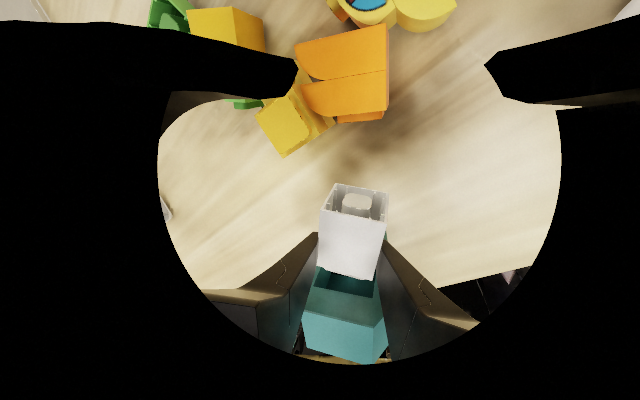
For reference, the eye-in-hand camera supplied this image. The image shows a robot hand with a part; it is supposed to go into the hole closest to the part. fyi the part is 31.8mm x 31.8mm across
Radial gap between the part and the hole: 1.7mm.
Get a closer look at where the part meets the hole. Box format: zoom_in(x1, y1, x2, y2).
zoom_in(260, 180, 410, 330)
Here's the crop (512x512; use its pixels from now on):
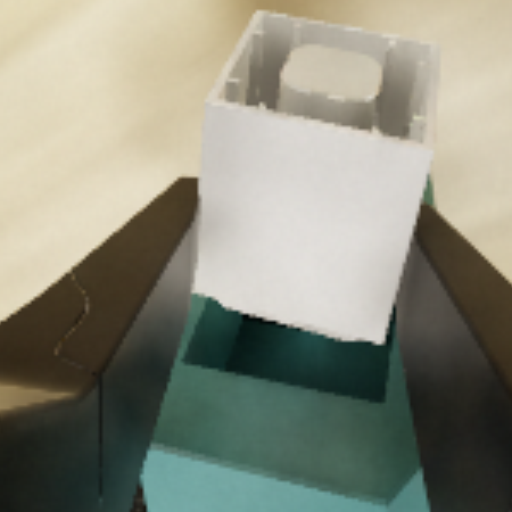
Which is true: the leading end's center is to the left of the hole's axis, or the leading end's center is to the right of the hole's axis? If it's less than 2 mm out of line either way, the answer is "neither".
neither
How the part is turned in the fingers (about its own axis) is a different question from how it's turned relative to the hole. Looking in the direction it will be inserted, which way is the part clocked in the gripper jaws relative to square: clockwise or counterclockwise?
Clockwise
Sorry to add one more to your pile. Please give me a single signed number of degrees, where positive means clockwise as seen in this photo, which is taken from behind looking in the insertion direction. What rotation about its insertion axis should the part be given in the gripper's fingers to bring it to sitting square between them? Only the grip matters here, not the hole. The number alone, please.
-10
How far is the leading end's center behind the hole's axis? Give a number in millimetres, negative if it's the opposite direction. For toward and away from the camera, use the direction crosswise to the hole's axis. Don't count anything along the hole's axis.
0.2
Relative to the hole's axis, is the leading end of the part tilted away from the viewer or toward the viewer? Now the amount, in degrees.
away, 3°
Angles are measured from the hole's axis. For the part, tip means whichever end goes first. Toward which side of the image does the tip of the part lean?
Left
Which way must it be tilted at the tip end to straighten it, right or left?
right
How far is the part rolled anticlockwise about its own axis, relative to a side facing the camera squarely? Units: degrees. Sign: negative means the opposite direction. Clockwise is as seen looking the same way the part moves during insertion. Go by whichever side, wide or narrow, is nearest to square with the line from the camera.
-4
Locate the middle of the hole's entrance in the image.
(298, 306)
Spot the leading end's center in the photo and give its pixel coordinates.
(299, 270)
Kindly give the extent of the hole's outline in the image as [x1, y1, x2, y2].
[180, 233, 402, 404]
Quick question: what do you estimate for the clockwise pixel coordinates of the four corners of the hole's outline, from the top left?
(234, 233), (402, 257), (384, 404), (180, 362)
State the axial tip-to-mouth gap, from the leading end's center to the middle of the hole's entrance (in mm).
8.9 mm
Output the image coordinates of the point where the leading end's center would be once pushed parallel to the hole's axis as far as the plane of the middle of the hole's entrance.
(300, 306)
